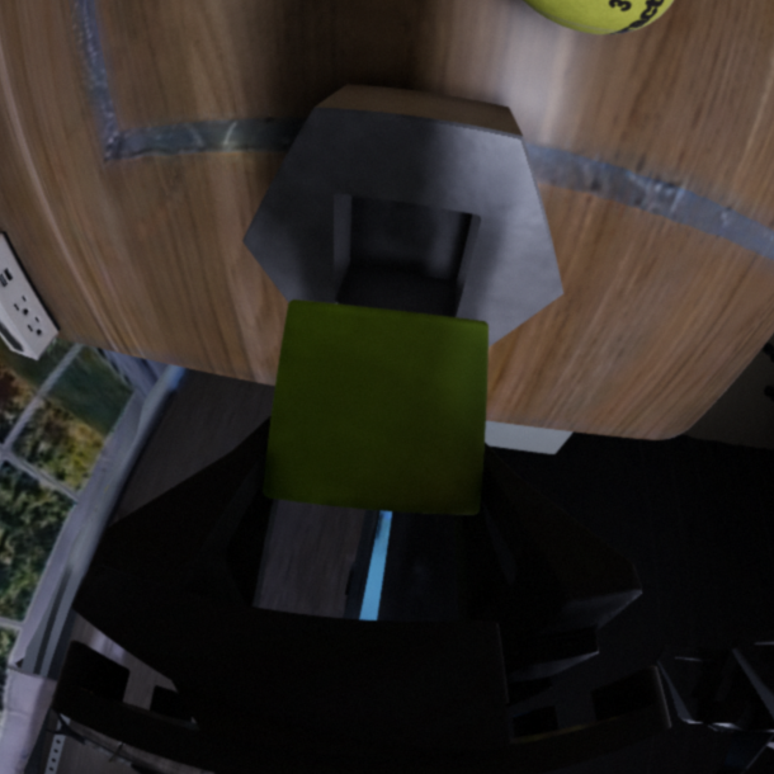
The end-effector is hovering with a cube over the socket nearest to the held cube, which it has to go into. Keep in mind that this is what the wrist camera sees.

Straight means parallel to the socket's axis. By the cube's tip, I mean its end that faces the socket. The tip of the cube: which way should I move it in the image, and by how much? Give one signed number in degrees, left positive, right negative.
-7.7°
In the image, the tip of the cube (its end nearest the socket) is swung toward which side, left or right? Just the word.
left
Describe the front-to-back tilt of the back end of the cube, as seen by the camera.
Leaning away from the camera
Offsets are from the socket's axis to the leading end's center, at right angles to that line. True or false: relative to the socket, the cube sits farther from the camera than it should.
False
